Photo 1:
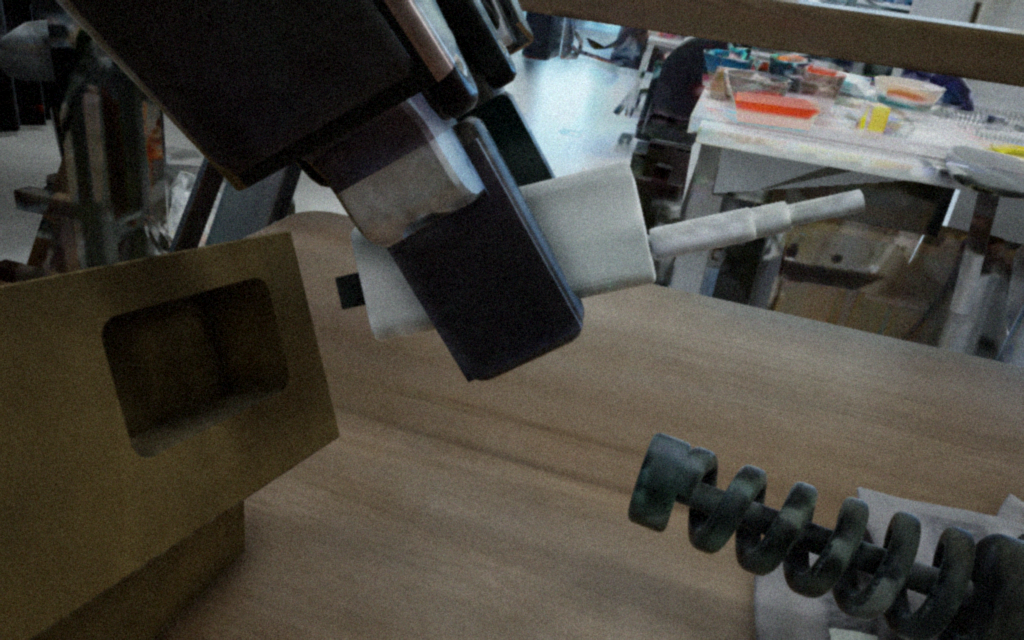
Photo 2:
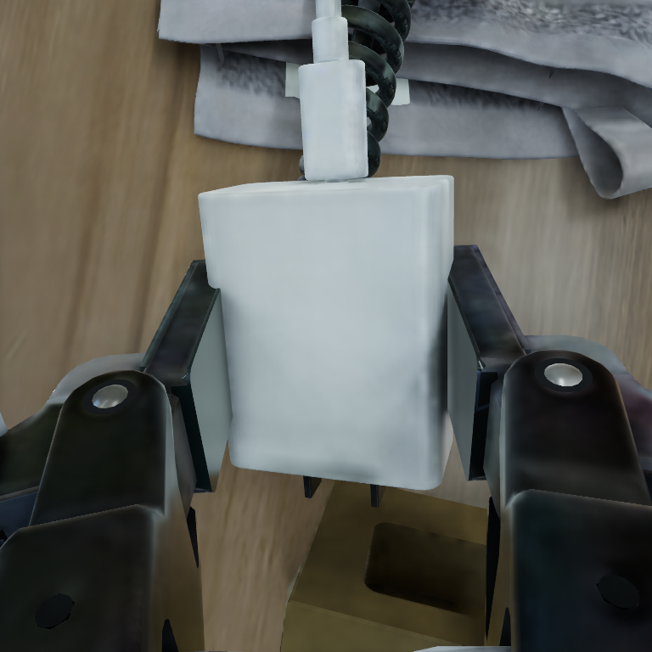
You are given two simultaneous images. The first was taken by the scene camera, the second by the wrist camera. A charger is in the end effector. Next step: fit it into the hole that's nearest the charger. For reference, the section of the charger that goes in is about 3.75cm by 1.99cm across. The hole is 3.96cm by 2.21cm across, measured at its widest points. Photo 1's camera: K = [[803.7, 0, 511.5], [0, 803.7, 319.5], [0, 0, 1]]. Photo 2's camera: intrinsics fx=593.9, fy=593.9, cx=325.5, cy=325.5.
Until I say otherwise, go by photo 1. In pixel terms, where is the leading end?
(352, 292)

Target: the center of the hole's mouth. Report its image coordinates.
(208, 358)

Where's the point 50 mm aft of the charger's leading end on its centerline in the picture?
(610, 232)

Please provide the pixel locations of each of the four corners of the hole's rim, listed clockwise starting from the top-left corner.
(95, 320), (265, 274), (293, 386), (136, 464)

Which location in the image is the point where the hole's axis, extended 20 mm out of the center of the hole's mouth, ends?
(307, 344)

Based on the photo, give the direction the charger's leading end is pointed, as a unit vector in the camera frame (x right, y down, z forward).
[-0.96, 0.21, 0.19]

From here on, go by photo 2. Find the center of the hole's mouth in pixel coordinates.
(469, 575)

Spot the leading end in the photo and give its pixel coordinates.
(345, 494)

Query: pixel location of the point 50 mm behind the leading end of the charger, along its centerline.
(328, 222)

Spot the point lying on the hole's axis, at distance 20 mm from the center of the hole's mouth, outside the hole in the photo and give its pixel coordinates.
(491, 484)

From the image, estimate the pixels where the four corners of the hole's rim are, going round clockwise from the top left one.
(375, 518), (565, 563), (589, 646), (360, 588)

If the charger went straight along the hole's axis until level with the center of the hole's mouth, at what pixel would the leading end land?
(335, 557)

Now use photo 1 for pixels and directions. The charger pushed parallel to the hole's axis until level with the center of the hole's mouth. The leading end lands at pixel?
(291, 302)

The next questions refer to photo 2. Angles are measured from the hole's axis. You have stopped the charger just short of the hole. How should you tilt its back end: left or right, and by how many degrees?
Right, 11°

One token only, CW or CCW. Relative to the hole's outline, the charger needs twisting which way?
CCW

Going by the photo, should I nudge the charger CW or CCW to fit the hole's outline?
Nudge it 7° CCW.

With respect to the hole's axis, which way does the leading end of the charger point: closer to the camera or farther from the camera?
farther

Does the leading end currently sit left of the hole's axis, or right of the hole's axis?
left

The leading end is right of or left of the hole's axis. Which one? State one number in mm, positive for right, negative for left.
-25.4

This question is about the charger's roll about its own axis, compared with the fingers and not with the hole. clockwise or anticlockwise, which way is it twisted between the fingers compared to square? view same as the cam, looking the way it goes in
clockwise

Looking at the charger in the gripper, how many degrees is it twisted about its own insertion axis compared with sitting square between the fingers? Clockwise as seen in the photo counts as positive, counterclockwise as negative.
17°

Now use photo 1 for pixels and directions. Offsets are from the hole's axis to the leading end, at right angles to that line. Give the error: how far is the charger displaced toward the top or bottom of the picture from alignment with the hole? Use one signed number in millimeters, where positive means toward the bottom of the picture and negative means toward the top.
-7.7 mm
